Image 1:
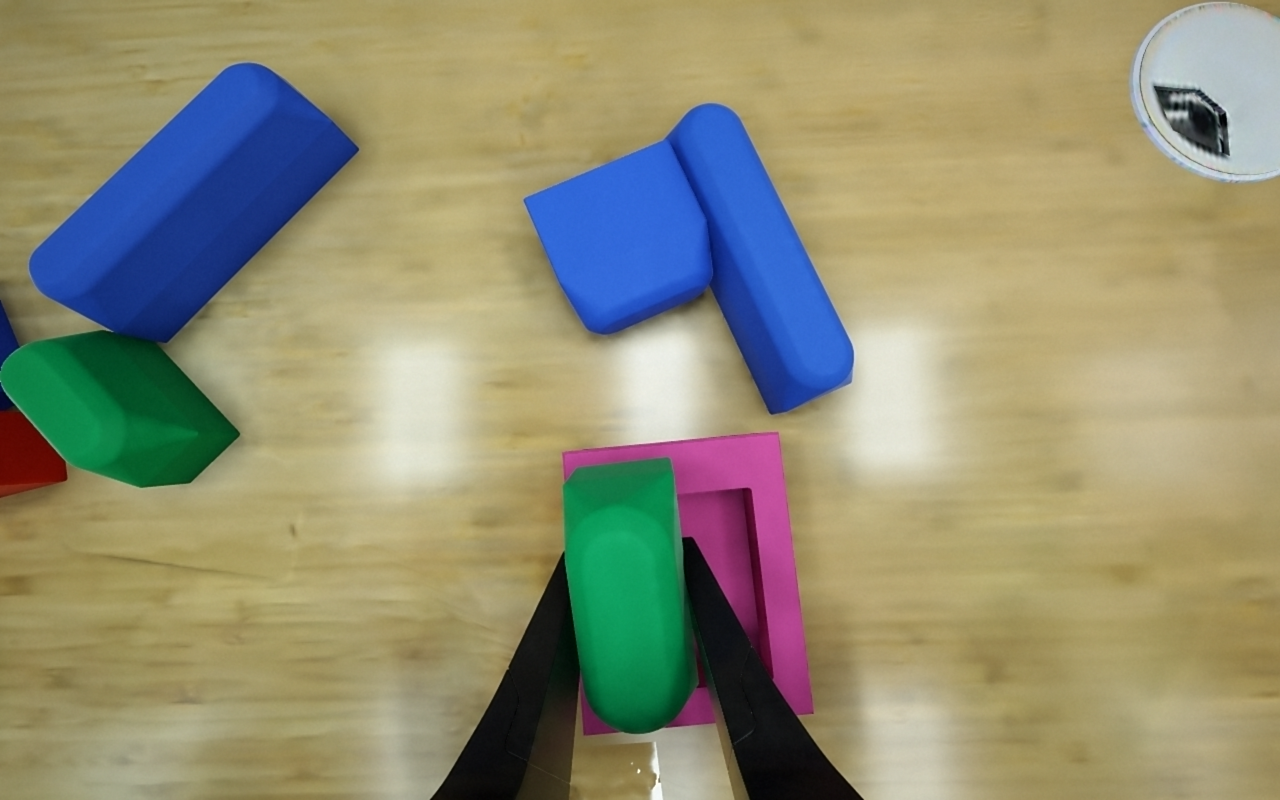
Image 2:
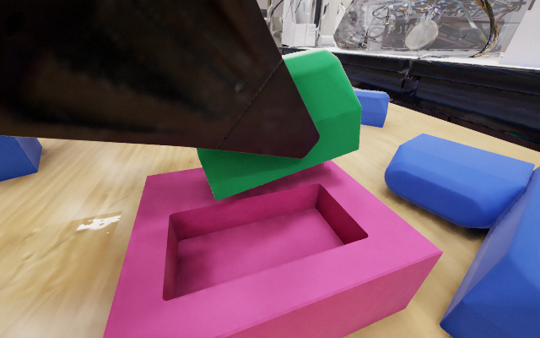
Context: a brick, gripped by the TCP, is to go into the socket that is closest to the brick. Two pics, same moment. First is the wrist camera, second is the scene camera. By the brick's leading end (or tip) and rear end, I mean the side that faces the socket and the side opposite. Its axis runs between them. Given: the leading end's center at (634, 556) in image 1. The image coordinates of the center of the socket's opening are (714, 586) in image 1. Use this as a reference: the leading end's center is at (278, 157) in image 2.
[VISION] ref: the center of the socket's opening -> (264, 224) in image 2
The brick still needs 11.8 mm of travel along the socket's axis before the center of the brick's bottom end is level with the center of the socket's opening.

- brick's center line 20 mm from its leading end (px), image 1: (631, 588)
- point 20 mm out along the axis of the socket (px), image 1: (725, 608)
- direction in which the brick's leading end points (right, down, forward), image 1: [0.03, -0.08, 1.00]
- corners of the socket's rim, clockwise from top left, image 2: (169, 214), (319, 183), (370, 236), (161, 302)
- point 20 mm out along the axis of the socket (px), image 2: (264, 179)
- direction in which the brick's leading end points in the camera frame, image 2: [0.17, 0.83, 0.53]
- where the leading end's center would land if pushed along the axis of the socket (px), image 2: (278, 178)
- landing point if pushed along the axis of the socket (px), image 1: (635, 547)
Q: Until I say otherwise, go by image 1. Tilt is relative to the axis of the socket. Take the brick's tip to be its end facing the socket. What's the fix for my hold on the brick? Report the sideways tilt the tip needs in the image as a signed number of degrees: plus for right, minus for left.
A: -3.9°
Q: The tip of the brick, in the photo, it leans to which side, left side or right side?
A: right
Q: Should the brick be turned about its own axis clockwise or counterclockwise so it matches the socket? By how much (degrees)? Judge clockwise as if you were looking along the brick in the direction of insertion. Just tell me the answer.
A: clockwise, 1.5°
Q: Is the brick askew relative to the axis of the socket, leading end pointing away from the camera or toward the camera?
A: toward
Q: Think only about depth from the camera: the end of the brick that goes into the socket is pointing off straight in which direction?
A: Toward the camera
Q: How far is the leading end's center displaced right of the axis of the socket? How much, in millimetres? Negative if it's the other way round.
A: -24.2
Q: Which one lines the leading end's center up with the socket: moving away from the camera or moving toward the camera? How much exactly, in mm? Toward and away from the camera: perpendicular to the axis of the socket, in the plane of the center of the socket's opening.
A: away, 19.7 mm
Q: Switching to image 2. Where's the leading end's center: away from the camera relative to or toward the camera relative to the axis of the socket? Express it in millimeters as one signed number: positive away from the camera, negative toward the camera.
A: 30.7
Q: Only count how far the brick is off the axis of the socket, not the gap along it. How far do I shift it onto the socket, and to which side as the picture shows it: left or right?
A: 5.4 mm to the left
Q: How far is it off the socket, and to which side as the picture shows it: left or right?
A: 5.4 mm to the right
